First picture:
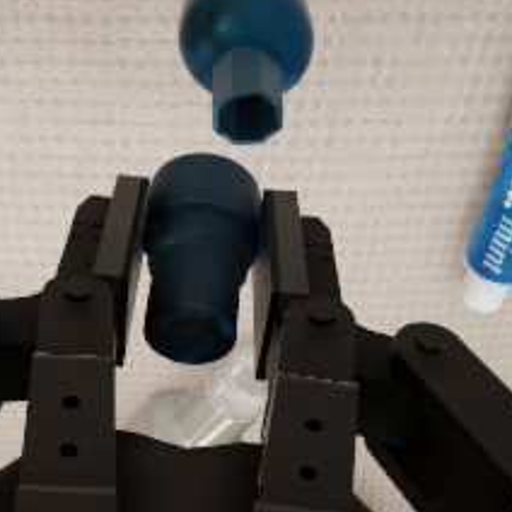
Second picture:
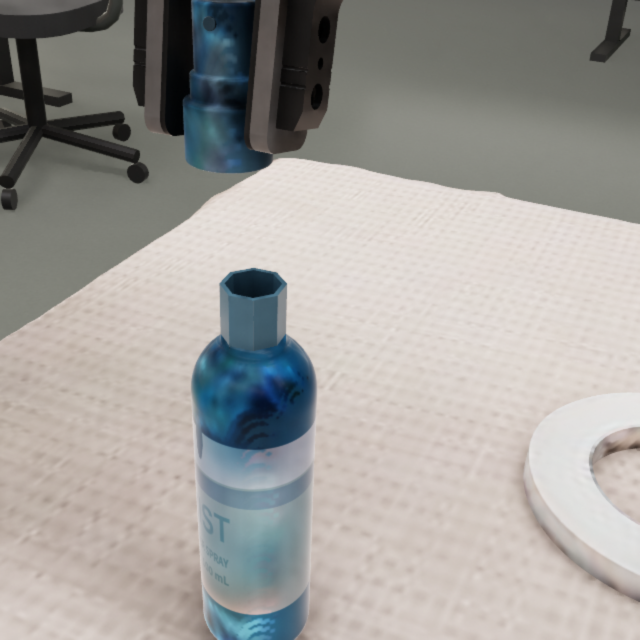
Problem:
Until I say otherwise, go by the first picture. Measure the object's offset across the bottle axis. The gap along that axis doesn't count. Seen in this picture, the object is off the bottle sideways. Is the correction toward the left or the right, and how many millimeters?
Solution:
Toward the right, 9.7 mm
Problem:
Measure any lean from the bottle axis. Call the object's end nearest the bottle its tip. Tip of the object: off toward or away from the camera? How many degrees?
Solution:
Away, 3°
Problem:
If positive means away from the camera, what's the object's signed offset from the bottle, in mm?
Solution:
-5.7 mm
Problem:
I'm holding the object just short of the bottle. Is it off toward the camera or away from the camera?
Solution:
It's off toward the camera.
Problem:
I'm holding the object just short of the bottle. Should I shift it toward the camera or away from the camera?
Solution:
I should shift it away from the camera.
